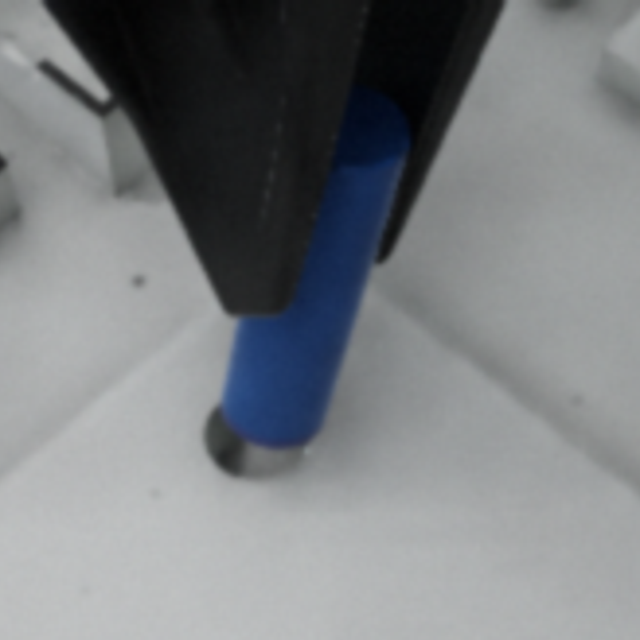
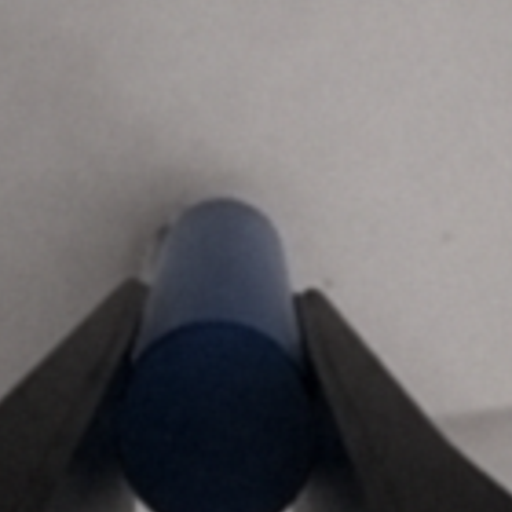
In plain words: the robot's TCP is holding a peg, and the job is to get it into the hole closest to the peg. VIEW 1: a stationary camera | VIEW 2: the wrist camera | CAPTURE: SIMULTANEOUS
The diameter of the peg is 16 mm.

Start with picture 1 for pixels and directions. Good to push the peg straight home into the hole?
No. Tilt the peg's tail end 12° left and 9° to the near side, pivoting on its leading end. Move the peg 2.6 mm left and 3.7 mm to the far side. Then slide it straight in.
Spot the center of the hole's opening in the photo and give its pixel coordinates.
(257, 432)
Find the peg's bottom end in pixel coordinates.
(273, 409)
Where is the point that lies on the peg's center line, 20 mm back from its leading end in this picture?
(298, 310)
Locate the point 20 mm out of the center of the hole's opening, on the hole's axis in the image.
(252, 358)
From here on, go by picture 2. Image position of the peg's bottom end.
(223, 260)
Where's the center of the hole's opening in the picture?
(200, 271)
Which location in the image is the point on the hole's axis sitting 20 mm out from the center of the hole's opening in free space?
(237, 317)
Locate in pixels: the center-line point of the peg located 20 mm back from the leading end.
(221, 309)
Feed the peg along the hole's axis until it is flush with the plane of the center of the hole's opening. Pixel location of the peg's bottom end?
(202, 238)
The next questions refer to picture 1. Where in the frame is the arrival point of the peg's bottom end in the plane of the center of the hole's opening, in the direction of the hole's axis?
(274, 451)
